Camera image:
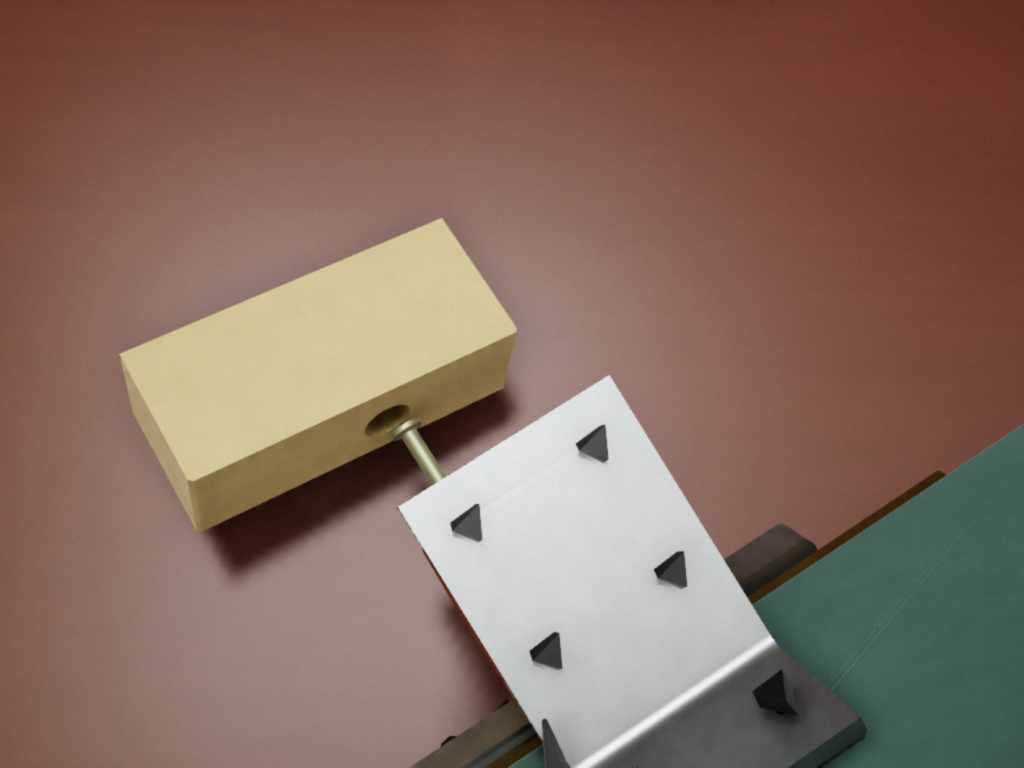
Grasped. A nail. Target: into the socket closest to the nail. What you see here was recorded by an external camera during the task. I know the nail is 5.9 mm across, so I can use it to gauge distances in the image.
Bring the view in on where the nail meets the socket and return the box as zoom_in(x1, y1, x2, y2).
zoom_in(340, 370, 460, 490)
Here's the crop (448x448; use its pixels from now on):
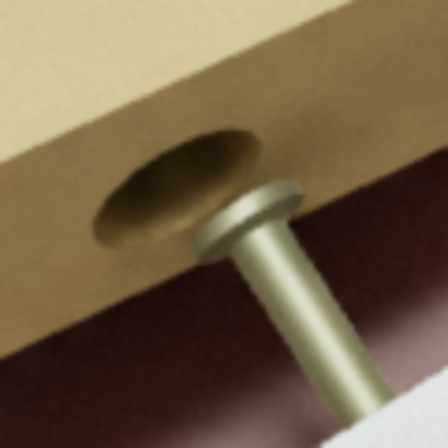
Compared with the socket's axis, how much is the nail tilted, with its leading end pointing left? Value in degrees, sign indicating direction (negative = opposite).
1
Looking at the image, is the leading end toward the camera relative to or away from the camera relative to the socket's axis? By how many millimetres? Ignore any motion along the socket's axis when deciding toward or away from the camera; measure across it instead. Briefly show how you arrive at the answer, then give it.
Leading end at x=241, y=213, socket at x=177, y=189
Gap along the axis ≈ 2.0 mm
Pushed straight in, it lands at x=221, y=180
Its miss has a component of 15.6 px away from the camera
Scale that way ≈ 8.24 px/mm
Offset = 15.6 / 8.24 = 1.9 mm
So: 1.9 mm away
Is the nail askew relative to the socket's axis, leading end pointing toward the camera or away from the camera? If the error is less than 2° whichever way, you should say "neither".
toward
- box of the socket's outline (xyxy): [92, 129, 260, 248]
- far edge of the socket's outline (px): x=197, y=221
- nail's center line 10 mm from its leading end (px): x=353, y=388
